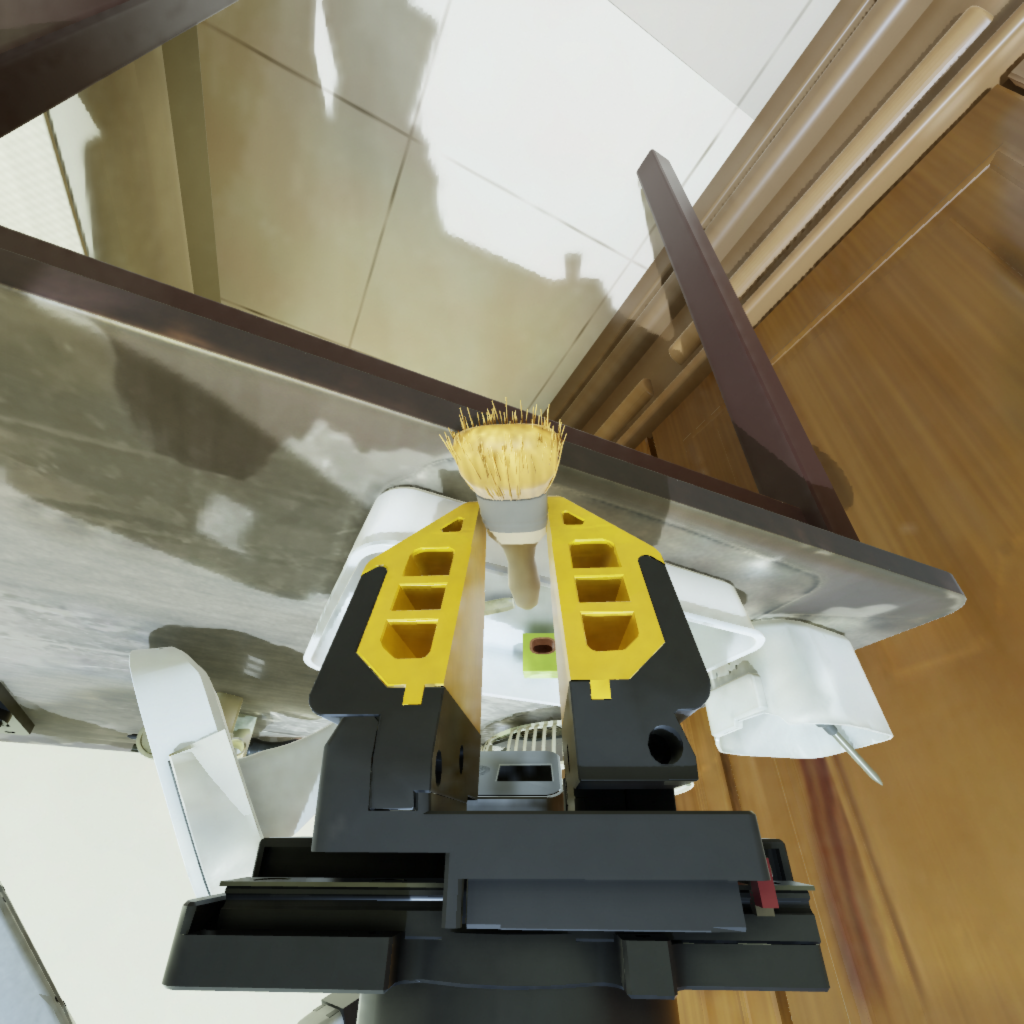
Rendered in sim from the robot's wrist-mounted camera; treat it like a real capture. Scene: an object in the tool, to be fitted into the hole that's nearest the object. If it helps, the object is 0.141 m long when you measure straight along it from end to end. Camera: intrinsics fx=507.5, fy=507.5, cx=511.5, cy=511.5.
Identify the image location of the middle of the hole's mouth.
[542, 645]
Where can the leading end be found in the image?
[527, 605]
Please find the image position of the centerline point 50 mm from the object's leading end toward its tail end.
[522, 569]
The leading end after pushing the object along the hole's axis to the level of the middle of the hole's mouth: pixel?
[531, 652]
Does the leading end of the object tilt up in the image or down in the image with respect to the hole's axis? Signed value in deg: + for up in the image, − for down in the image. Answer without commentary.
-0.6
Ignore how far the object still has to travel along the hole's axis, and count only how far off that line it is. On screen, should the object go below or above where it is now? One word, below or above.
above
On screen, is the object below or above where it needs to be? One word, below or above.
below
